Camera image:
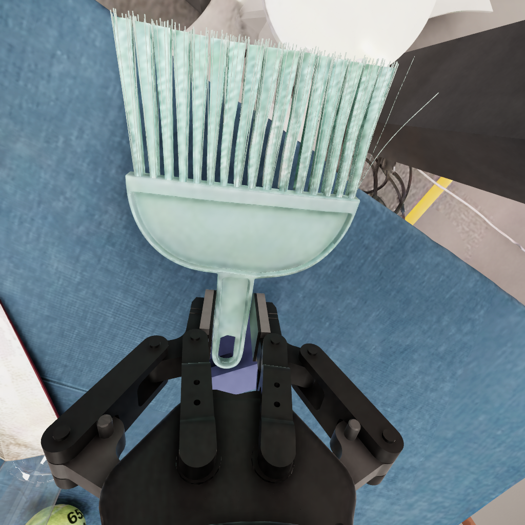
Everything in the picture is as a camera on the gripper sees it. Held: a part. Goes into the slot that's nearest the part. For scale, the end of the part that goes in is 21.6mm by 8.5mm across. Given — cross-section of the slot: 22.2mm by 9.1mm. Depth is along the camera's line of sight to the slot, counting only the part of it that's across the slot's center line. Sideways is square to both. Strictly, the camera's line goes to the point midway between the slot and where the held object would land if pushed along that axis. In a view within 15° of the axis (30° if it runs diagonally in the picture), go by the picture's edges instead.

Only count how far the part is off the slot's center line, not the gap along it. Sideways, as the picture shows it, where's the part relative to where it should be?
Too far right
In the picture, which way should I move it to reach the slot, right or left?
left
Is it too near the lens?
Yes
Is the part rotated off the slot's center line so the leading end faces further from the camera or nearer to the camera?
Further
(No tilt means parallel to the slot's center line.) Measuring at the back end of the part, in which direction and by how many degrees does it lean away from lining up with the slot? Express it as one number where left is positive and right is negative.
-21°
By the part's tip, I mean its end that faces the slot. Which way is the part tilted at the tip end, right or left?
Left
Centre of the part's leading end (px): (225, 364)
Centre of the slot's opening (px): (218, 360)
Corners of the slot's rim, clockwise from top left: (204, 360), (231, 352), (232, 361), (203, 369)
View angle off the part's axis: 43°
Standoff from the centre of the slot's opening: 2.0 mm
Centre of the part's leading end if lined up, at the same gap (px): (217, 359)
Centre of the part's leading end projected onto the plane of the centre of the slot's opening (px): (226, 366)
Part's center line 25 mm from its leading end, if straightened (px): (213, 339)
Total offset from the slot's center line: 10.6 mm
